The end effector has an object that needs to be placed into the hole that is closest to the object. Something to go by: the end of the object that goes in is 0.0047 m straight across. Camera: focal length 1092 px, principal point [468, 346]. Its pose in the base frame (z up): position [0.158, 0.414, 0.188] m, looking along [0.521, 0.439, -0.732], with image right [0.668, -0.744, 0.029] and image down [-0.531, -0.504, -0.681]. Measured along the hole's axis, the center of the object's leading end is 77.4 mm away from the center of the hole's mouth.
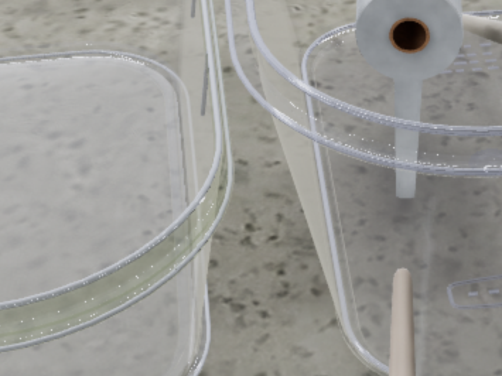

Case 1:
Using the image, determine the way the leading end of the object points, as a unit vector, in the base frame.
[0.72, 0.70, -0.01]

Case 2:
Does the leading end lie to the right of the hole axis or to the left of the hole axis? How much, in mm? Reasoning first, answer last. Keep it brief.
Leading end at [402, 271], hole at [409, 35]
Gap along the axis ≈ 77.4 mm
Pushed straight in, it lands at [402, 44]
Its miss has a component of 6.9 px to the left
Scale that way ≈ 4.3 px/mm
Offset = 6.9 / 4.3 = 1.6 mm
Answer: 1.6 mm left

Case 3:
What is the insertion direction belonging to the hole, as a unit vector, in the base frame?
[0.72, 0.70, 0.00]

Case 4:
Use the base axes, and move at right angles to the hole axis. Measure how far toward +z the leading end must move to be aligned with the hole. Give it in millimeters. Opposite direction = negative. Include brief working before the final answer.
Move to the right ≈ 1.6 mm, along [0.70, -0.72, -0.01]
Move further from the camera ≈ -2.2 mm, along [-0.01, 0.01, -1.00]
z: 1.6 × -0.01 + -2.2 × -1.0 = 2.2 mm
Answer: 2.2

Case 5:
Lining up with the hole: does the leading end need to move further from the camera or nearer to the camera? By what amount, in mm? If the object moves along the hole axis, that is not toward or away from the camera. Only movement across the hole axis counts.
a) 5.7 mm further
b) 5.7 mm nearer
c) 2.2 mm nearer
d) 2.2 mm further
c

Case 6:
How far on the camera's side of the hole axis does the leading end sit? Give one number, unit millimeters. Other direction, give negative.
-2.2

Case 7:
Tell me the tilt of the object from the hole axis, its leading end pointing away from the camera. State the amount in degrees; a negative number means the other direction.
1
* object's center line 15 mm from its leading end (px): [402, 329]
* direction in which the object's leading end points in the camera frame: [-0.04, -0.72, 0.69]
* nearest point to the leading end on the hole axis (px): [411, 262]
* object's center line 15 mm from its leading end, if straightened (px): [402, 329]
